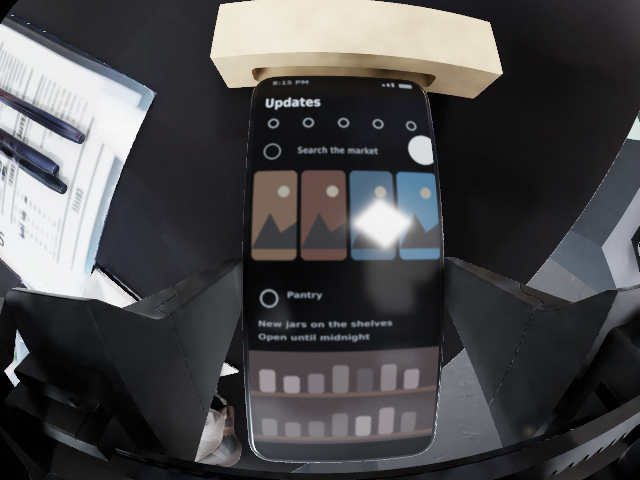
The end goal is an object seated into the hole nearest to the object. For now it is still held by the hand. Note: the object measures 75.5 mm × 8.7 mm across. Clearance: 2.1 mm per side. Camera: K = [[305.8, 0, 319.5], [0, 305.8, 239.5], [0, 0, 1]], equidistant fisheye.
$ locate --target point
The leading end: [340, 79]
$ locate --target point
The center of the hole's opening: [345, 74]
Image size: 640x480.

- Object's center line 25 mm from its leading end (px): [342, 128]
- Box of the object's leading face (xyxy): [263, 75, 417, 88]
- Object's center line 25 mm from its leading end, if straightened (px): [341, 131]
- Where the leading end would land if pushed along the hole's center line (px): [340, 76]
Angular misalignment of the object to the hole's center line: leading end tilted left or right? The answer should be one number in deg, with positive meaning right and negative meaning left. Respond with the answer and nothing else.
-1
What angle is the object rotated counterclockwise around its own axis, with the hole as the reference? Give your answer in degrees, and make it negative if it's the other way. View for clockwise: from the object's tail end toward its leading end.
1
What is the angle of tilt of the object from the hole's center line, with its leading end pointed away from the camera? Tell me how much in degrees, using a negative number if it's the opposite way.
7
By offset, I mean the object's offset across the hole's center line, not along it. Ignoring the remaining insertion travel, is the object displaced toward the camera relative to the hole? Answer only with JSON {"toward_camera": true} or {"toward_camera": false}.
{"toward_camera": false}
